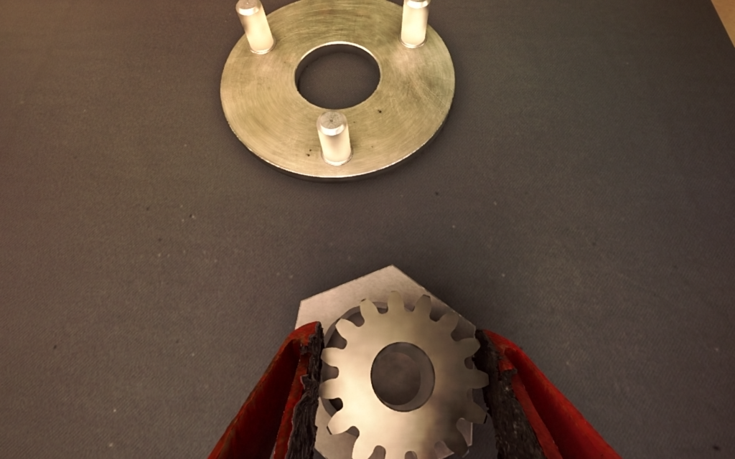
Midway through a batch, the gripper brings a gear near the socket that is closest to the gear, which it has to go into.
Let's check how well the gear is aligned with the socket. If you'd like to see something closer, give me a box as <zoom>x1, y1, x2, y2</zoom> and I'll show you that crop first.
<zoom>190, 129, 520, 459</zoom>
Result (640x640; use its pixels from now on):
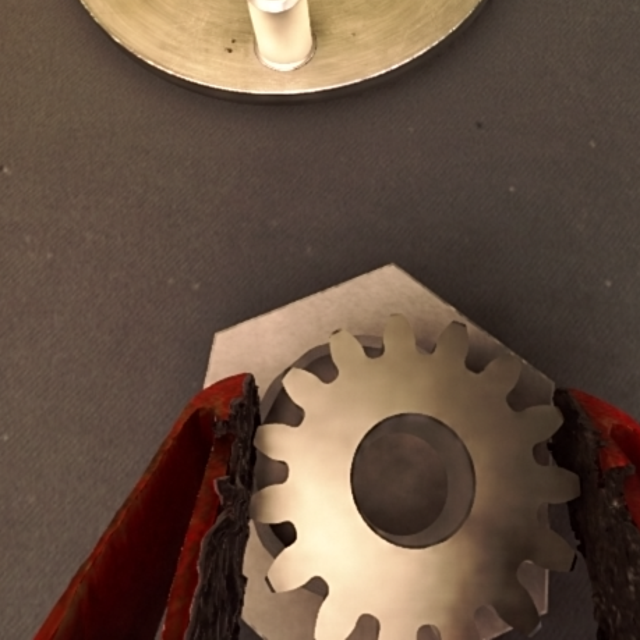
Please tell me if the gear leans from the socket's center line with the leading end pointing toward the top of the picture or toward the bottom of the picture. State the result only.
down
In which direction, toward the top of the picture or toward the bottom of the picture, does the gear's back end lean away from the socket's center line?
up
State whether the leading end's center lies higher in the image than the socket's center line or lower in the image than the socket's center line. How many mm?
lower, 2.8 mm
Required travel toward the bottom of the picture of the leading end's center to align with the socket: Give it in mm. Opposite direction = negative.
-2.8
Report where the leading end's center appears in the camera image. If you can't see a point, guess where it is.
(400, 482)
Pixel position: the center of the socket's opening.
(368, 462)
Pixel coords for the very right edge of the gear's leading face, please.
(533, 483)
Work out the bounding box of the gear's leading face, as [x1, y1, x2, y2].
[269, 350, 532, 638]
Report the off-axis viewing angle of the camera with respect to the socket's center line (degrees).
2°
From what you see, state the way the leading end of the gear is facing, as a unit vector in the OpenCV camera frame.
[0.02, 0.42, 0.91]
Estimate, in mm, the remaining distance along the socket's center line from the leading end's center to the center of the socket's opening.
Can't tell exactly from nearly end-on: probably 0 to 10 mm. A look from the side would settle it.
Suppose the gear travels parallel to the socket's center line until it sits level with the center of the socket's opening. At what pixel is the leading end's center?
(398, 480)
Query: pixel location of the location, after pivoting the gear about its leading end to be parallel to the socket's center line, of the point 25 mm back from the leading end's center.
(412, 494)
